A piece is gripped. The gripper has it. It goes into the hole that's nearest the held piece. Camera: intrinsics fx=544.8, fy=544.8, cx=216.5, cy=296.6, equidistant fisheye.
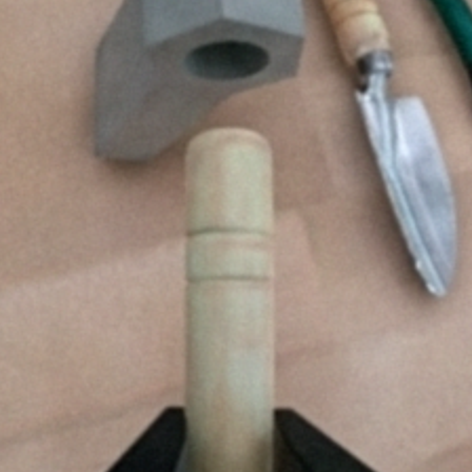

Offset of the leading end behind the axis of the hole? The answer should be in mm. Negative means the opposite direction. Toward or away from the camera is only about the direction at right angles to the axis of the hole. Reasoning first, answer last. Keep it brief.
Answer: Leading end at [228, 136], hole at [226, 61]
Gap along the axis ≈ 17.1 mm
Pushed straight in, it lands at [223, 61]
Its miss has a component of 0.3 px toward the viewer
Scale that way ≈ 2.14 px/mm
Offset = 0.3 / 2.14 = 0.1 mm
Final answer: -0.1

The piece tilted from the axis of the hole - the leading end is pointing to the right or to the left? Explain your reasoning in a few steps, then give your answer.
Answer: Leading end at [228, 136]
50 mm back along its center line: [228, 390]
If it were straight, that would be at [244, 390]
The difference has a component of 15.6 px to the left
At about 5.22 px/mm, that's 15.6 / 5.22 = 3.0 mm
Its tail end leans asin(3.0 / 50) = 3° that way, so its leading end points to the right
Final answer: right

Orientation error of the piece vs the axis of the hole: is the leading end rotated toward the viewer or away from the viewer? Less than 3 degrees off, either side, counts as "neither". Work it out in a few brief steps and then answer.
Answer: If it were straight, the piece would be seen about 70° from end-on
It's seen about 70° from end-on
Its tail end leans 70 - 70 = 0°
Final answer: neither

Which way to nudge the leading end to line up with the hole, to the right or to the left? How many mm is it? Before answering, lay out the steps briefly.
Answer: Leading end at [228, 136], hole at [226, 61]
Gap along the axis ≈ 17.1 mm
Pushed straight in, it lands at [223, 61]
Its miss has a component of 3.0 px to the left
Scale that way ≈ 4.79 px/mm
Offset = 3.0 / 4.79 = 0.6 mm
Final answer: 0.6 mm right
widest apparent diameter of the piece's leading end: 75 px
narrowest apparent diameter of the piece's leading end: 25 px
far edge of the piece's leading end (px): [229, 148]
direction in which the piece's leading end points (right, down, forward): [0.00, -1.00, 0.05]
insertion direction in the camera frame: [-0.06, -1.00, 0.05]
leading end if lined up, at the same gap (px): [231, 136]
